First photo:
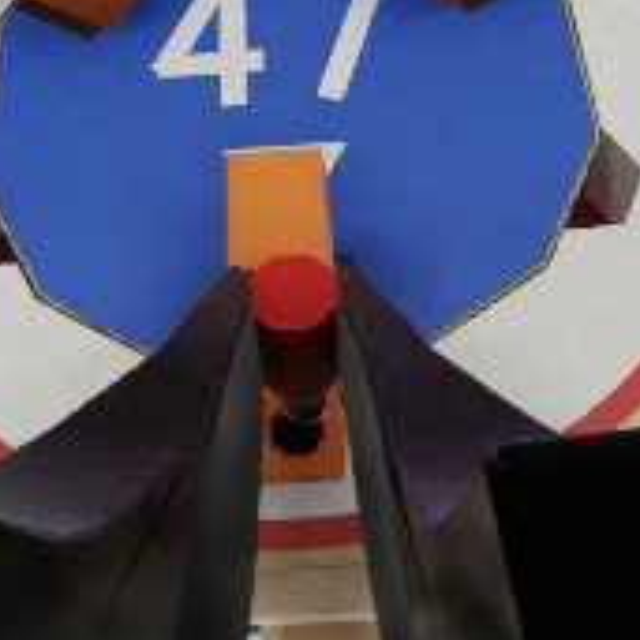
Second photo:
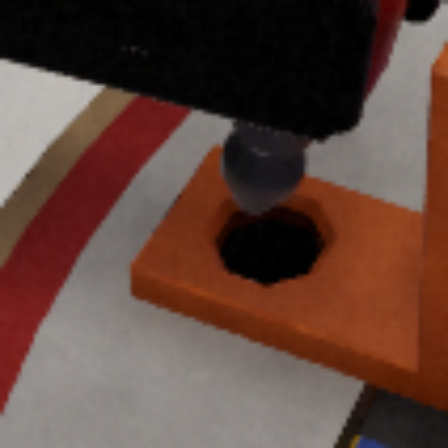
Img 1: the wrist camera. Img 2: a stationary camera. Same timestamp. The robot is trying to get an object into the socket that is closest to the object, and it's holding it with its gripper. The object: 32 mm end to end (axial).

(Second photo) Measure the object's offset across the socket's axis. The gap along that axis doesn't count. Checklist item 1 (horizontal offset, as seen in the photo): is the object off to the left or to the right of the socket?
Left
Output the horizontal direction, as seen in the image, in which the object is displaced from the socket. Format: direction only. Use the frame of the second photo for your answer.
left
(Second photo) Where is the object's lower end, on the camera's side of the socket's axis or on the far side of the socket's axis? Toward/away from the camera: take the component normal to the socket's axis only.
camera's side
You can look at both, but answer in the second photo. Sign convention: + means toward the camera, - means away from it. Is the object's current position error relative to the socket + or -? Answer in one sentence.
The error is +.
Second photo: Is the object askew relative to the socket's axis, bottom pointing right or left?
left
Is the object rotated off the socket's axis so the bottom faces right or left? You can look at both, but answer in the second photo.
left
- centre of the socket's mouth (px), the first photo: x=295, y=428
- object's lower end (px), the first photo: x=308, y=419
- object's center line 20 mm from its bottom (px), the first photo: x=298, y=342
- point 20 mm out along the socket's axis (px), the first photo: x=285, y=380
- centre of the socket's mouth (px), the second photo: x=269, y=234
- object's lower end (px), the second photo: x=252, y=202
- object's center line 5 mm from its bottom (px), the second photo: x=265, y=153
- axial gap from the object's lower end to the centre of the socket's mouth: 4.8 mm
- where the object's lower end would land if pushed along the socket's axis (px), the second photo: x=252, y=252
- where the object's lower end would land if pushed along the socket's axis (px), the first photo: x=310, y=430
